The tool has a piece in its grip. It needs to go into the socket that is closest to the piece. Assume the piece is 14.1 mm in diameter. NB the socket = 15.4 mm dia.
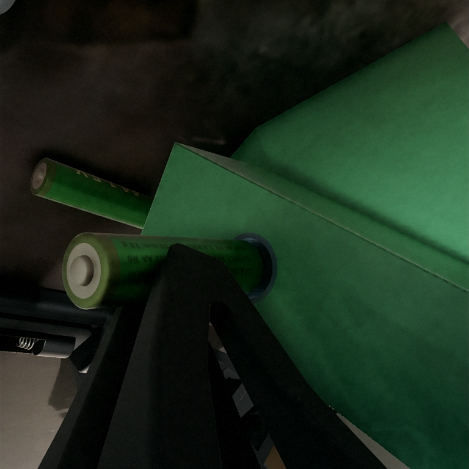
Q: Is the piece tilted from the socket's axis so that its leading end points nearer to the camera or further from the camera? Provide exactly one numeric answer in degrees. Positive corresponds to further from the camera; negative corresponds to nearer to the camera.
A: 1
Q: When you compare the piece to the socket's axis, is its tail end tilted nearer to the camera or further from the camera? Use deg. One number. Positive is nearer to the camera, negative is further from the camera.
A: 1
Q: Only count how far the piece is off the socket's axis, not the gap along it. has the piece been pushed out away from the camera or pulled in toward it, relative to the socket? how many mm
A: pushed out away from the camera, 1.6 mm
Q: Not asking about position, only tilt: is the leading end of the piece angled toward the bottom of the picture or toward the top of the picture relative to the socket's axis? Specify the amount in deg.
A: 2° up
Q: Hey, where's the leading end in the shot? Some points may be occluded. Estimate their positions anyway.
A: (241, 267)
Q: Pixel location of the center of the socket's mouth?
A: (247, 268)
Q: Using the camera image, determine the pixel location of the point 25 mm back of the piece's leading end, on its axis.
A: (174, 268)
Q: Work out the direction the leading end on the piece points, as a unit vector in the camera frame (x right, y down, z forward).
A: [0.61, 0.04, 0.79]
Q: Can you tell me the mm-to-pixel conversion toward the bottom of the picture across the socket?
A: 3.9
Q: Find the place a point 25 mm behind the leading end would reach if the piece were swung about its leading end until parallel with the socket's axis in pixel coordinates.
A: (172, 265)
